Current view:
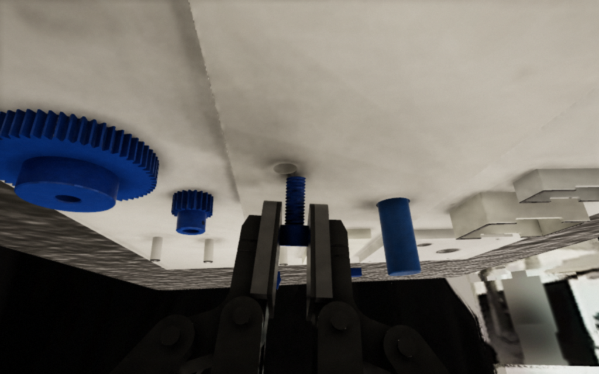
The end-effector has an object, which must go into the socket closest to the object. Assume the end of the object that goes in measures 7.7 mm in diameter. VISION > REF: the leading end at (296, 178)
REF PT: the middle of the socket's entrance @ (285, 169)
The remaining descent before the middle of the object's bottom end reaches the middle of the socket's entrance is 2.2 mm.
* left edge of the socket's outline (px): (273, 169)
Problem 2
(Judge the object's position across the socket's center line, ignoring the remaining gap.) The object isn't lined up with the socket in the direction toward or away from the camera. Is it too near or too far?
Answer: Too far
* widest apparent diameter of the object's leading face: 20 px
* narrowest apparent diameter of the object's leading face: 4 px
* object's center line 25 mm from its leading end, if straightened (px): (299, 240)
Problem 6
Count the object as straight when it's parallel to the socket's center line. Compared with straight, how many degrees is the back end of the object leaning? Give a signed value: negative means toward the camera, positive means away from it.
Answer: +13°
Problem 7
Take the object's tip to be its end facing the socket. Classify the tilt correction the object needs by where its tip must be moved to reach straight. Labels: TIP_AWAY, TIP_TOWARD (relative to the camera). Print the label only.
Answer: TIP_AWAY
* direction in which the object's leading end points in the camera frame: [0.03, -0.98, 0.17]
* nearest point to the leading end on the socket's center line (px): (285, 174)
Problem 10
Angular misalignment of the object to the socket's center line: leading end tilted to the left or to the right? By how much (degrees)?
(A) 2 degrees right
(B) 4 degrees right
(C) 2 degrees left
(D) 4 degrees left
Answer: B
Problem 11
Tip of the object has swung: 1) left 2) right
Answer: 2
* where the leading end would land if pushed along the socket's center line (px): (295, 173)
